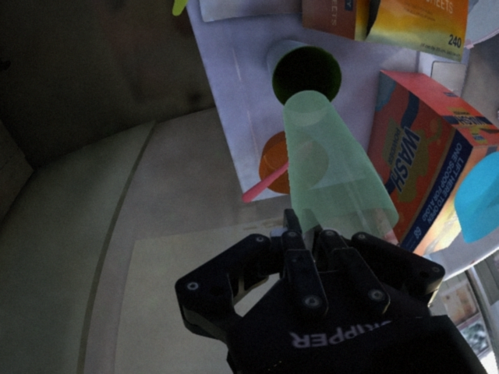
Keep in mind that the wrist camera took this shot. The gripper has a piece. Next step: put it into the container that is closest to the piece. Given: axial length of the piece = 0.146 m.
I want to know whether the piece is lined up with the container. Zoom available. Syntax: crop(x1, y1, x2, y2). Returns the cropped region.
crop(190, 20, 460, 290)
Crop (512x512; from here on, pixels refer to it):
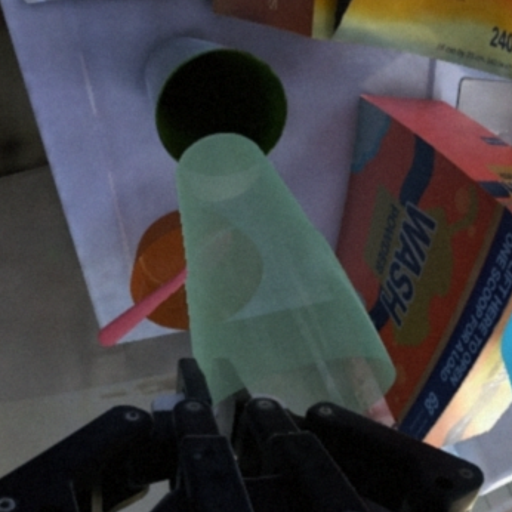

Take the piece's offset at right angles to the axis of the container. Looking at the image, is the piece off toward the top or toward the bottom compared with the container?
It's off toward the bottom of the image.

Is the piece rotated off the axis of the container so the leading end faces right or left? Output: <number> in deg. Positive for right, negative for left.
0.6

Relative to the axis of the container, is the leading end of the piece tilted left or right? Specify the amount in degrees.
right, 0.6 degrees

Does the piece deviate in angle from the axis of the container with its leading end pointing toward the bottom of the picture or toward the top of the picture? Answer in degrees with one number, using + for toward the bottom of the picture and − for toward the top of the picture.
-10.2

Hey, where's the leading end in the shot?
[220, 170]

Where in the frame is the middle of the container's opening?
[223, 115]

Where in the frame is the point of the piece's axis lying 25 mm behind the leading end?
[231, 197]

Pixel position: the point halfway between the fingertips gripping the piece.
[202, 381]

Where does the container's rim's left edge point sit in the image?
[157, 113]

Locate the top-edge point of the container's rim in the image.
[231, 50]

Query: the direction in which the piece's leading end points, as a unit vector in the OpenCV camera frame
[-0.06, -0.81, 0.58]

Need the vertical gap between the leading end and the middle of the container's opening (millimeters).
8.1 mm

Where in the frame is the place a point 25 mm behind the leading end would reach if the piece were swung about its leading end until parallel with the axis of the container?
[232, 190]

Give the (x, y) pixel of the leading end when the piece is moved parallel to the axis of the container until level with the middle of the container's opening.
[216, 164]
